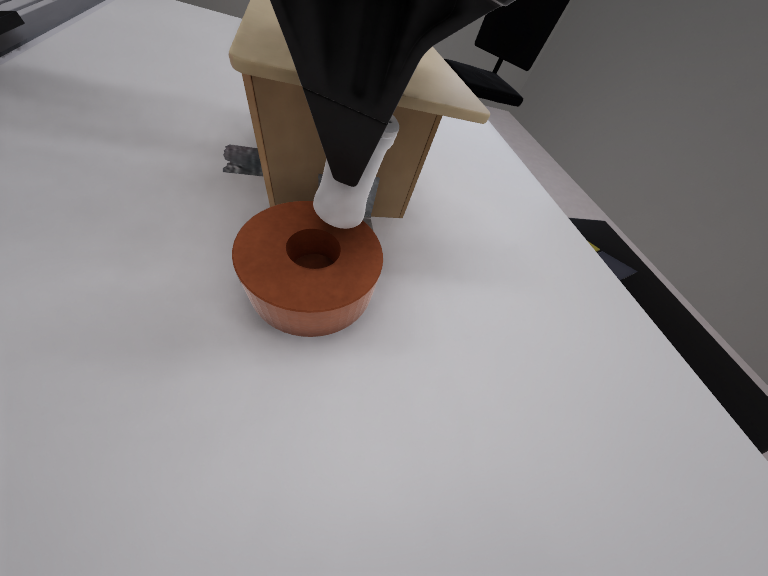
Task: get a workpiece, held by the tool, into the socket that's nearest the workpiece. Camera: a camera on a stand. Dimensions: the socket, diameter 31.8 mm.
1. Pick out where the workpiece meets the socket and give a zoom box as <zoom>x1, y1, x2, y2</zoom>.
<zoom>250, 120, 420, 290</zoom>
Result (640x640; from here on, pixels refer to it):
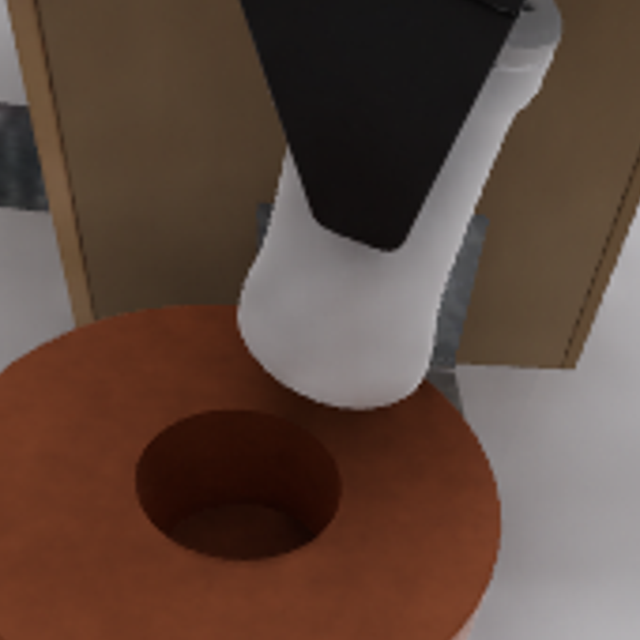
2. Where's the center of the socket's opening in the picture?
(241,480)
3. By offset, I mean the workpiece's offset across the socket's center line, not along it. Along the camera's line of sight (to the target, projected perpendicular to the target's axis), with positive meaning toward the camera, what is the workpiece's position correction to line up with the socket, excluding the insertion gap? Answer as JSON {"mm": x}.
{"mm": 18}
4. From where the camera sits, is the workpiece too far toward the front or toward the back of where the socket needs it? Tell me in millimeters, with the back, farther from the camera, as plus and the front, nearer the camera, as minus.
+18 mm
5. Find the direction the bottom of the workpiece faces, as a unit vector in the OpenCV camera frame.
[-0.38, 0.51, 0.77]
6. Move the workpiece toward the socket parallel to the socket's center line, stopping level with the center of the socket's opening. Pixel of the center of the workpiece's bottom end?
(327,410)
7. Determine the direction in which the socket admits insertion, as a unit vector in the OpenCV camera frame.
[-0.23, 0.52, 0.82]
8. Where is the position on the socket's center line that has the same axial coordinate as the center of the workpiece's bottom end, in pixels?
(240,413)
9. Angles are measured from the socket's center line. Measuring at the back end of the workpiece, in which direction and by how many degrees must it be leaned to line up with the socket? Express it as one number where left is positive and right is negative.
+9°
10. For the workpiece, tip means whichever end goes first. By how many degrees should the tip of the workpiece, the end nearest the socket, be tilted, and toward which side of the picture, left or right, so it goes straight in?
9° to the right
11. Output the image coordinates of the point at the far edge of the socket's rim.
(246,409)
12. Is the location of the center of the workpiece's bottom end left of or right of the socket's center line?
right
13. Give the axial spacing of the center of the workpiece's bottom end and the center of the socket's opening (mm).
15 mm
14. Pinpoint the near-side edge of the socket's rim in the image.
(235,560)
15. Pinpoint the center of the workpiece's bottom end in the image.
(333,343)
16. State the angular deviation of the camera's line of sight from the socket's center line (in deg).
41°
